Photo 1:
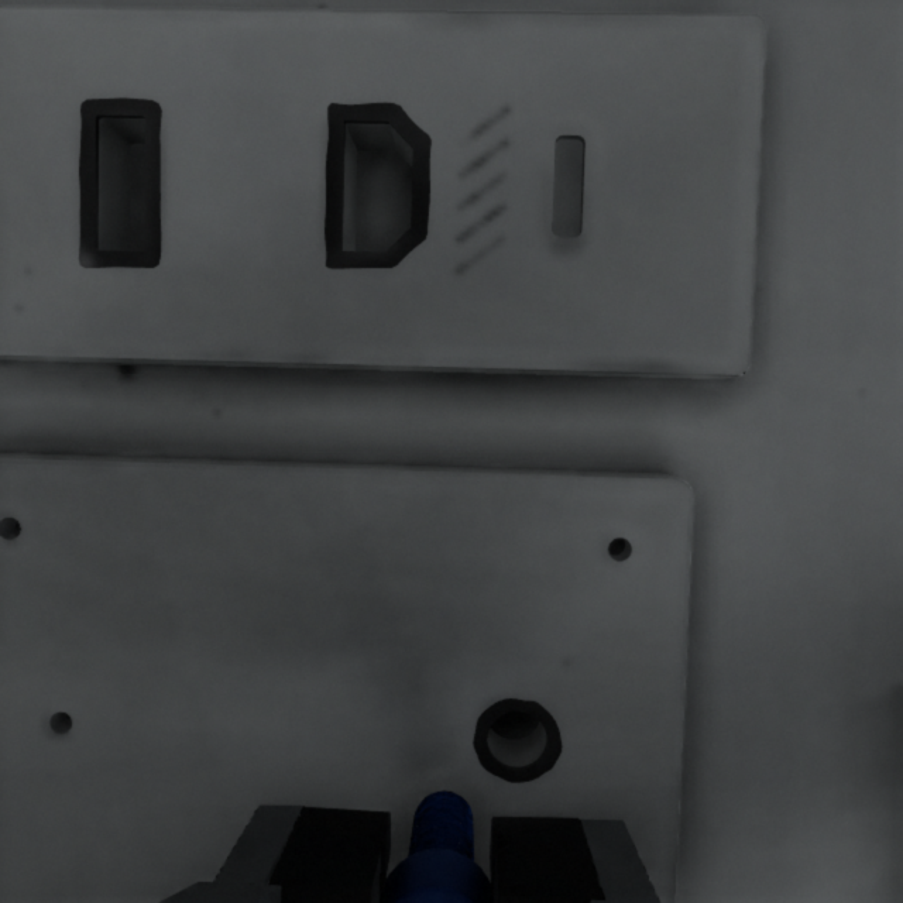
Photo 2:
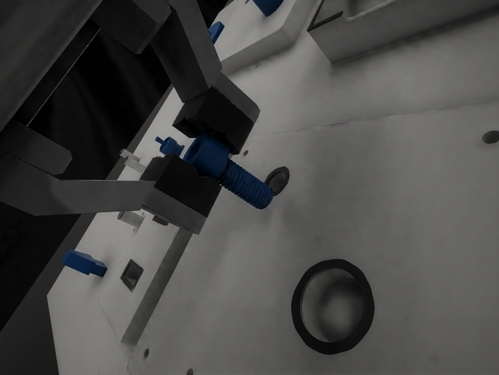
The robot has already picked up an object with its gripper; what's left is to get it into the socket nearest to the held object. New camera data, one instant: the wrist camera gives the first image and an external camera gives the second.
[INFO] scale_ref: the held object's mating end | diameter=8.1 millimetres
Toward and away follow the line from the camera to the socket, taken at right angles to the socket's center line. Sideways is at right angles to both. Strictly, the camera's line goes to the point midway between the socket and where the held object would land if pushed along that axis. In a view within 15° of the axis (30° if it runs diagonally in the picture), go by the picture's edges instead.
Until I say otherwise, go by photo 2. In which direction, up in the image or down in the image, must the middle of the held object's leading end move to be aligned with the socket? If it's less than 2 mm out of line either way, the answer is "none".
Up
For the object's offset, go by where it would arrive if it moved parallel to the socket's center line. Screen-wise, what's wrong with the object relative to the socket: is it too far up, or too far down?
It's too far down on the screen.
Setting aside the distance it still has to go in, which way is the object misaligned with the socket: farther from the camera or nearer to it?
Nearer
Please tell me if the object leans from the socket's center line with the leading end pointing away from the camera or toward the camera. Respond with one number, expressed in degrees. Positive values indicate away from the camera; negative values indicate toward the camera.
-5
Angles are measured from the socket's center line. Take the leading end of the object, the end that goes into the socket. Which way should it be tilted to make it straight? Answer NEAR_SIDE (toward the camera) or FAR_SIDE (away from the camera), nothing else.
FAR_SIDE
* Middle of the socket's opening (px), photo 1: (517,740)
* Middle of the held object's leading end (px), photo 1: (443,818)
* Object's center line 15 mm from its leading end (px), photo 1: (439,879)
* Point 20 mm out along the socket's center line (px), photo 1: (527,816)
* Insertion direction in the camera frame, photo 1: [0.03, -0.05, 1.00]
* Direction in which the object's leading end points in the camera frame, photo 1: [0.02, 0.04, 1.00]
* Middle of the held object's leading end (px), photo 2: (264,198)
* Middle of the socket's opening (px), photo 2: (275,181)
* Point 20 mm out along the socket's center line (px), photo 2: (237,152)
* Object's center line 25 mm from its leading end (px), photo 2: (202,157)
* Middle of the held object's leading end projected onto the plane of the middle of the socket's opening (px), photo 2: (279,209)
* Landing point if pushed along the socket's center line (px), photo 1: (445,790)
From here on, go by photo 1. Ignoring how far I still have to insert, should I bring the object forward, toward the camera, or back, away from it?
I should bring it forward.
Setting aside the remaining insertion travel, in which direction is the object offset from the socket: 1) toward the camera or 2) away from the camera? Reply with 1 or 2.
2
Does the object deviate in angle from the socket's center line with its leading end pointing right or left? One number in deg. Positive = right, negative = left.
-1
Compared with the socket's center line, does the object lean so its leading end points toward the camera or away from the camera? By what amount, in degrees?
Away, 5°
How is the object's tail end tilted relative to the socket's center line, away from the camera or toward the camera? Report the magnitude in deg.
Toward, 5°
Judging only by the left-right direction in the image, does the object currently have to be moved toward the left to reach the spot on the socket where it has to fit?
No
